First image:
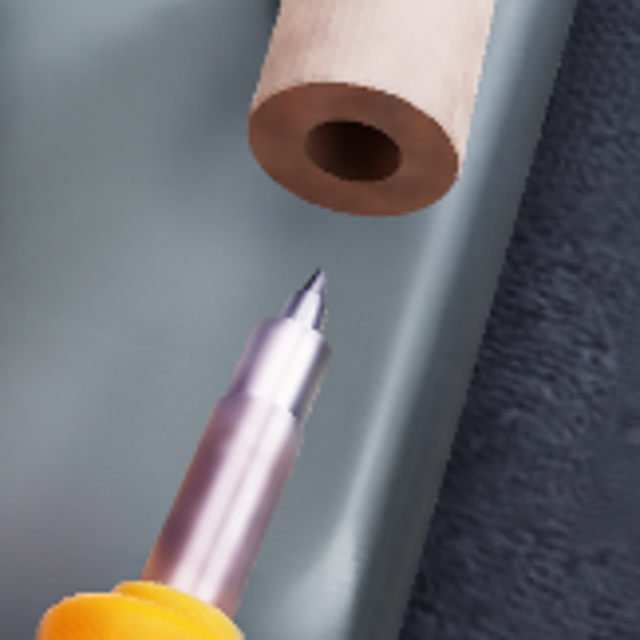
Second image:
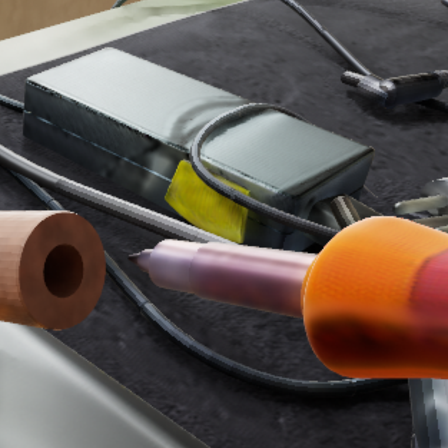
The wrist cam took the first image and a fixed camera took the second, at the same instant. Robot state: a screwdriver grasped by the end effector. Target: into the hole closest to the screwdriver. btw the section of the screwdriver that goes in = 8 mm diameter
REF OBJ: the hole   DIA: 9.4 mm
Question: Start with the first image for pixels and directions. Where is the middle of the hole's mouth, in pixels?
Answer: (352, 151)
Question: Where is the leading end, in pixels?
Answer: (321, 271)
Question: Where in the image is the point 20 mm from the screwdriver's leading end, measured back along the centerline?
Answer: (244, 459)
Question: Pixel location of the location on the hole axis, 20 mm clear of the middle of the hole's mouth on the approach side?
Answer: (310, 325)
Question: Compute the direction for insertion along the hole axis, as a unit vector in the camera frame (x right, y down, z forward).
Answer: [0.21, -0.75, 0.62]
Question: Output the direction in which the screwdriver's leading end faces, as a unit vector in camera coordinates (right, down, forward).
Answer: [0.33, -0.72, 0.60]
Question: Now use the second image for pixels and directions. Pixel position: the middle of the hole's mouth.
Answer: (63, 271)
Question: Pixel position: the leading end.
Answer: (130, 257)
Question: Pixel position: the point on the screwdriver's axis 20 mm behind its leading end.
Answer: (232, 274)
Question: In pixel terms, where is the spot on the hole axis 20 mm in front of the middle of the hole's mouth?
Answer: (155, 277)
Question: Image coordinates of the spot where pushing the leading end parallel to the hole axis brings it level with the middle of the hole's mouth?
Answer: (56, 254)
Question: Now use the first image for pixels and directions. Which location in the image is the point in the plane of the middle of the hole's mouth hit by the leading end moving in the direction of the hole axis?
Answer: (356, 129)
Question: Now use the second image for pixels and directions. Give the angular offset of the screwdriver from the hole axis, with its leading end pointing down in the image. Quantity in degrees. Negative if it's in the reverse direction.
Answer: -5
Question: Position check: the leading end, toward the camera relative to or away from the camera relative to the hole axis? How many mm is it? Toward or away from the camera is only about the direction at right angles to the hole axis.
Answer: 2.0 mm toward
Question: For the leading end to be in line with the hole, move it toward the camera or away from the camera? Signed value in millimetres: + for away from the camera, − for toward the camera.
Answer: 2.0
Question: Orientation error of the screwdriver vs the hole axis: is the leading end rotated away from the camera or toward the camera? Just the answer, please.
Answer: away
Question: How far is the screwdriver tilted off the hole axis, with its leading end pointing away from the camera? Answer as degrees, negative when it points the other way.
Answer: 6
